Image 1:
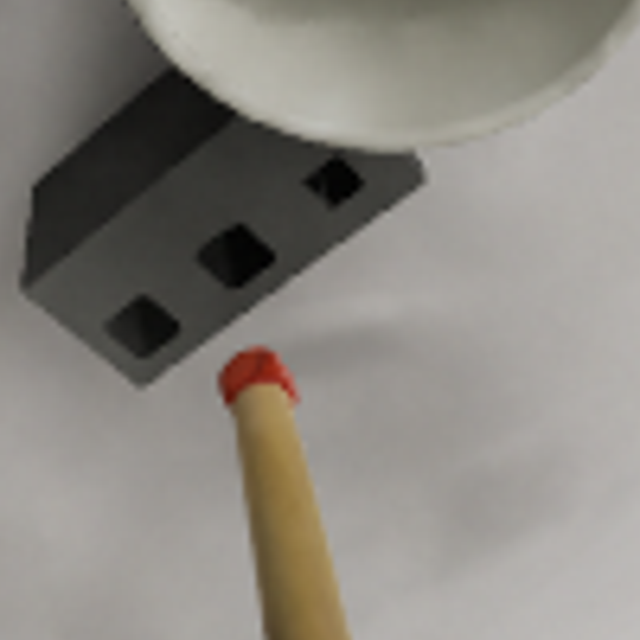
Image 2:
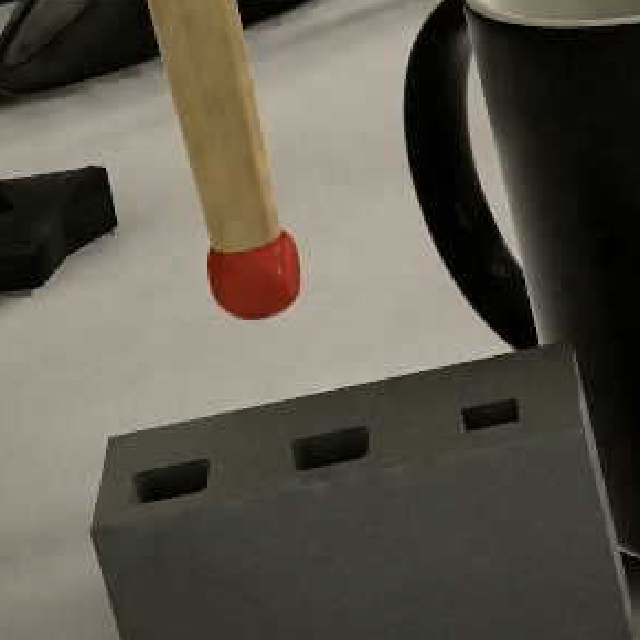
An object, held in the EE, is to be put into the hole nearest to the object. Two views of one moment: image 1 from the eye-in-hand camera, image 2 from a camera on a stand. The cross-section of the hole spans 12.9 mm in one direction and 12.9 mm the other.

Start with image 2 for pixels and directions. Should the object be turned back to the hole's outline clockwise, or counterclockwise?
counterclockwise
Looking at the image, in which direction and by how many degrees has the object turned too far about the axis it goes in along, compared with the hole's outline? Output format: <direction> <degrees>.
clockwise 11
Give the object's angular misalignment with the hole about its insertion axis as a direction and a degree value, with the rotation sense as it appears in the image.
clockwise 11 deg
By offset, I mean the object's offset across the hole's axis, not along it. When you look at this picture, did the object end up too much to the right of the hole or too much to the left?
left
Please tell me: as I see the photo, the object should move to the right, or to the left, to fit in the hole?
To the right
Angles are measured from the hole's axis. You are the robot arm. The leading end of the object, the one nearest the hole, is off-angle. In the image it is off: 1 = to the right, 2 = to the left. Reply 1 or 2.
2
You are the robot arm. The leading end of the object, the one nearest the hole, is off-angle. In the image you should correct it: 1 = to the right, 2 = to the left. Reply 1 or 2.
1
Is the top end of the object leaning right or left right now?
Right
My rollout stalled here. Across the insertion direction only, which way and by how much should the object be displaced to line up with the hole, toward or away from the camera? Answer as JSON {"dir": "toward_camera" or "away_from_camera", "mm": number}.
{"dir": "away_from_camera", "mm": 6}
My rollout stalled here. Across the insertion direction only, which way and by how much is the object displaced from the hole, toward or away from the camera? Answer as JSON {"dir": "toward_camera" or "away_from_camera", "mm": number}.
{"dir": "toward_camera", "mm": 6}
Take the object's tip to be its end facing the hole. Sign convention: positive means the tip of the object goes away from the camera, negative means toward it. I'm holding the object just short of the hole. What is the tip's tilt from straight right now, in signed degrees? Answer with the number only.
3
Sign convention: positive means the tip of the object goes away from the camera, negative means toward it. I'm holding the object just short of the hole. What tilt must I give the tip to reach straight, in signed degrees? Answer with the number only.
-3
